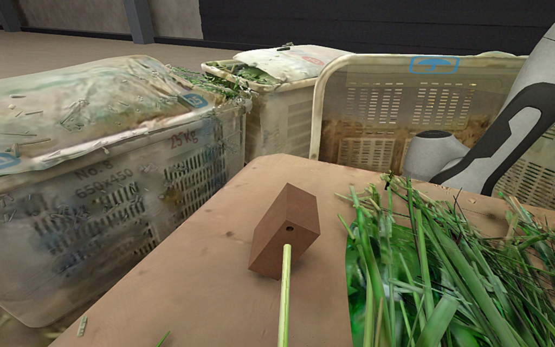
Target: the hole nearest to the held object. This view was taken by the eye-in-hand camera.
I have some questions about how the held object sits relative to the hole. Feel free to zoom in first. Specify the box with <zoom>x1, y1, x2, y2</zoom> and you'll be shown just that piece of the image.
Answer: <zoom>230, 190, 340, 300</zoom>
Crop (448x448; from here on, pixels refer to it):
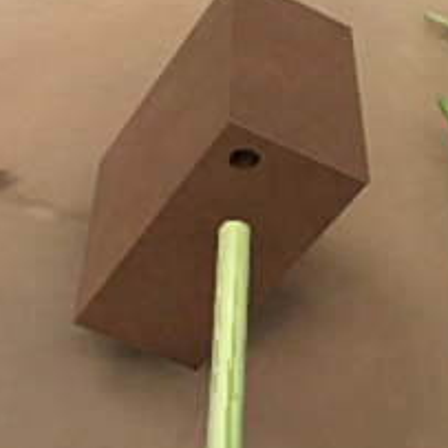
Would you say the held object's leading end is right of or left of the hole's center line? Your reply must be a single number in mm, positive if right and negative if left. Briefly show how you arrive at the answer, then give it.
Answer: Leading end at [234, 225], hole at [244, 159]
Gap along the axis ≈ 22.3 mm
Pushed straight in, it lands at [237, 129]
Its miss has a component of 7.6 px left
Scale that way ≈ 5.56 px/mm
Offset = 7.6 / 5.56 = 1.4 mm
=> -1.4
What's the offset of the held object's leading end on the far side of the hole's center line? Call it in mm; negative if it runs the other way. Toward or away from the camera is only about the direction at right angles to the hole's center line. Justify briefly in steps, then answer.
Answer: Leading end at [234, 225], hole at [244, 159]
Gap along the axis ≈ 22.3 mm
Pushed straight in, it lands at [237, 129]
Its miss has a component of 29.7 px towards the camera
Scale that way ≈ 4.1 px/mm
Offset = 29.7 / 4.1 = 7.2 mm
=> -7.2
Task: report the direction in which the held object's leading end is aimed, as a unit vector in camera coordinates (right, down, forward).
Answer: [0.07, -0.52, 0.85]
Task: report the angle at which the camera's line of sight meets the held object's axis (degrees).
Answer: 47°
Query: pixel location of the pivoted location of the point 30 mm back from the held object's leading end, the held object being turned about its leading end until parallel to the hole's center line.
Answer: [231, 392]
